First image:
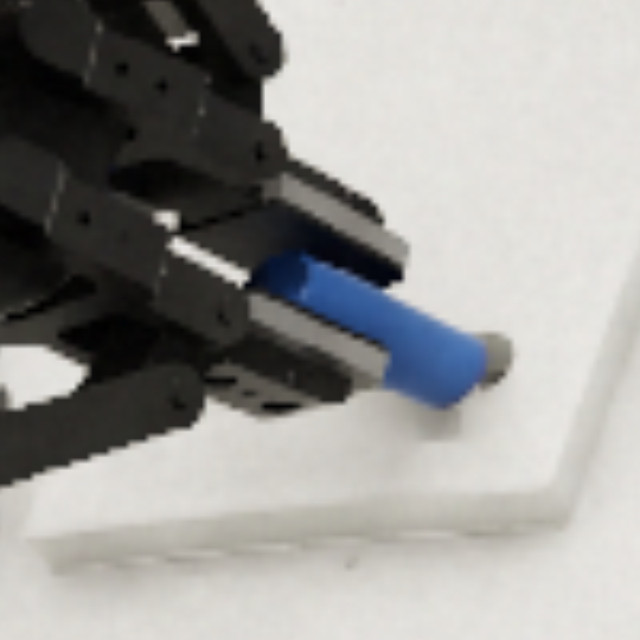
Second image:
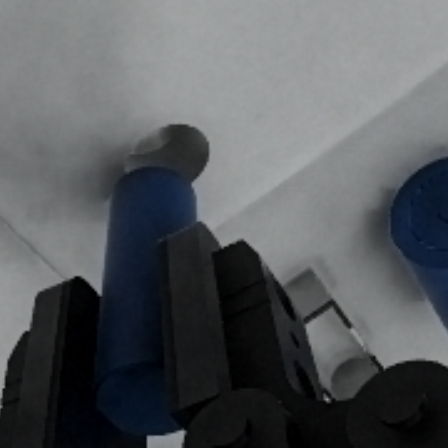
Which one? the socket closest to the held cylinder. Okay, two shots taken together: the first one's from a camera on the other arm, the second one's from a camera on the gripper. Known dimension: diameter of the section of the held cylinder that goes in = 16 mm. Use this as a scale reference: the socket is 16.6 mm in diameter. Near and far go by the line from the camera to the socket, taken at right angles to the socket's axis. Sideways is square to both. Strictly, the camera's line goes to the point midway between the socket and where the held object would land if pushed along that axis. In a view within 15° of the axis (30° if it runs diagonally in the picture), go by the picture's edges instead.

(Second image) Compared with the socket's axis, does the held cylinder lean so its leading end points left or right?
Right
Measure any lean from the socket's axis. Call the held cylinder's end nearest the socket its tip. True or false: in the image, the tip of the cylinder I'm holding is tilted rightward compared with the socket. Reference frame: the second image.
True
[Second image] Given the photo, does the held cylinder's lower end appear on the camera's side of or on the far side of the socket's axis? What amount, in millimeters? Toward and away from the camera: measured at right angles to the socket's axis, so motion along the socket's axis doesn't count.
Far side, 1 mm
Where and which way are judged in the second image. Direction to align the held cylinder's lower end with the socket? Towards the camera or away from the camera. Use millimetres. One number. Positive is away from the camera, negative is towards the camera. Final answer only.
-1
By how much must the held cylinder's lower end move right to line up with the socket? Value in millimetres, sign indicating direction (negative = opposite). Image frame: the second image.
6
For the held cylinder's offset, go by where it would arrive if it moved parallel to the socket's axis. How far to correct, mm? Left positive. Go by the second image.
-6 mm
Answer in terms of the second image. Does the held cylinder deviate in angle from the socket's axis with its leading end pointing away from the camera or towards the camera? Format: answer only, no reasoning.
Away
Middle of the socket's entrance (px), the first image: (468, 365)
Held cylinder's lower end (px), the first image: (452, 372)
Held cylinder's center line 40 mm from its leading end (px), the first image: (309, 306)
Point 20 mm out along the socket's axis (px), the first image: (434, 305)
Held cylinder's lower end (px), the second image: (153, 200)
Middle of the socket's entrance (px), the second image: (168, 161)
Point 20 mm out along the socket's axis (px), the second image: (209, 228)
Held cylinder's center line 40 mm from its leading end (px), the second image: (152, 353)
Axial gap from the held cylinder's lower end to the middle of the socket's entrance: 6 mm
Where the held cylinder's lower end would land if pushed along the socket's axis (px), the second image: (142, 181)
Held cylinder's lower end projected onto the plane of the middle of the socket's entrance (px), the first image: (462, 389)
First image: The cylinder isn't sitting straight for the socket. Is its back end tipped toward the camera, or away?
Toward
